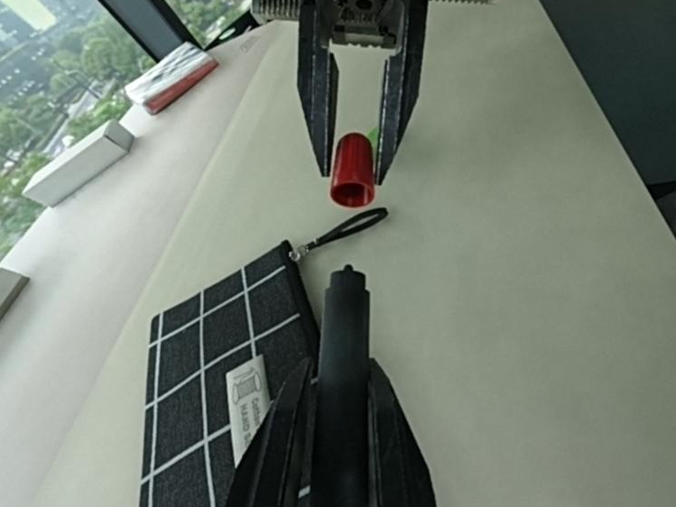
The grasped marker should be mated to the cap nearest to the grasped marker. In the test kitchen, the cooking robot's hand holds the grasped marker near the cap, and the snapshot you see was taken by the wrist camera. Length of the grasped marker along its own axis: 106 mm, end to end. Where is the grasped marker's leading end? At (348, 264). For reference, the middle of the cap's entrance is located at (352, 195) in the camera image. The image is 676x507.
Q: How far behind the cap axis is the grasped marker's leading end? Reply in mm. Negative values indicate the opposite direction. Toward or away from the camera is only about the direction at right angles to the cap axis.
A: +17.6
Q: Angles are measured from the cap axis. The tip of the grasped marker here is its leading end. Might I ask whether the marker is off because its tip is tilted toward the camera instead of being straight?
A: Yes
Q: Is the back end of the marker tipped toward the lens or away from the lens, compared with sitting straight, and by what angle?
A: Away from the lens, 5°
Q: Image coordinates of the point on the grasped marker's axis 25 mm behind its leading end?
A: (345, 324)
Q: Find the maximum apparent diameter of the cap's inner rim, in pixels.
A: 38 px
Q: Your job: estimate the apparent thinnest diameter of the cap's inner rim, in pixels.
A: 24 px
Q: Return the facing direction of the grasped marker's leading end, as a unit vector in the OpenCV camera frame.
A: [0.04, -0.87, 0.50]
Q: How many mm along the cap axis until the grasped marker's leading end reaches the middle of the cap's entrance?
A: 24.3 mm
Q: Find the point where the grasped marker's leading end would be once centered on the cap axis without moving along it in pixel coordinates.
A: (349, 244)
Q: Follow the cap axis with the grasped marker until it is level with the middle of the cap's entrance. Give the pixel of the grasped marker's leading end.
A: (350, 217)
